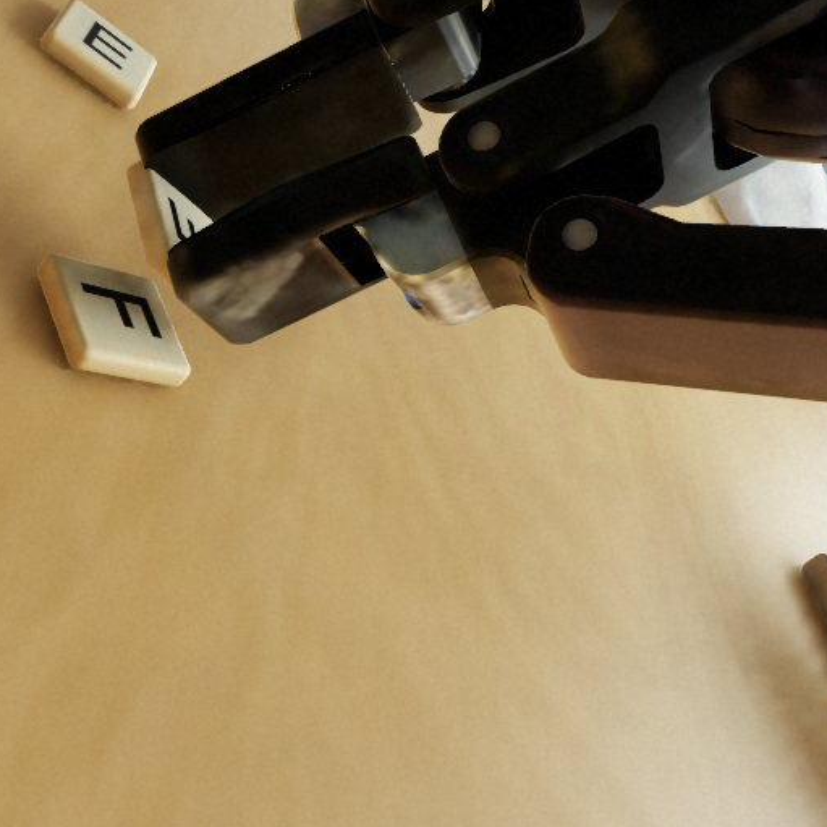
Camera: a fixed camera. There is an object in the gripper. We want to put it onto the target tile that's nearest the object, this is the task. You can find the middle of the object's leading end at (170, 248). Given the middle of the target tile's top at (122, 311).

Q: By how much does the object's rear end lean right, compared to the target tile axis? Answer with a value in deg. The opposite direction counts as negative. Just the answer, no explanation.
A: 20
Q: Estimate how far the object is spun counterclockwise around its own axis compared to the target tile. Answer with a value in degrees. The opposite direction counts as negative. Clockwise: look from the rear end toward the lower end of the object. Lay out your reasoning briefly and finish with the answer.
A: Across its lower end, its midline runs from (159, 201) to (182, 299)
Matched to the target tile, that would run from (156, 198) to (185, 301)
So it's rolled about 5° clockwise
Final answer: -5
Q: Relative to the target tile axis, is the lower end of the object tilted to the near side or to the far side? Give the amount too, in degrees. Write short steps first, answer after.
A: If it were straight, the object would be seen about 61° from end-on
It's seen about 71° from end-on
Its rear end leans 71 - 61 = 10° to the far side, so its lower end points to the near side
Final answer: 10 degrees to the near side
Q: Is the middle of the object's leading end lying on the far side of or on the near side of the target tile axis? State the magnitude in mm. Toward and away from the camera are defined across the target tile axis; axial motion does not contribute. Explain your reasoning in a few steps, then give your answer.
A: Lower end at (170, 248), target tile at (122, 311)
Gap along the axis ≈ 7.1 mm
Pushed straight on, it lands at (143, 281)
Its miss has a component of 36.6 px to the far side
Scale that way ≈ 3.67 px/mm
Offset = 36.6 / 3.67 = 10.0 mm
Final answer: 10.0 mm to the far side
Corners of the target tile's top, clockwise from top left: (45, 247), (156, 276), (196, 373), (83, 351)
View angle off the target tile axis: 57 degrees
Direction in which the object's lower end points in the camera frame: [-0.88, 0.42, 0.24]
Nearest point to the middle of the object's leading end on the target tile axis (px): (150, 277)
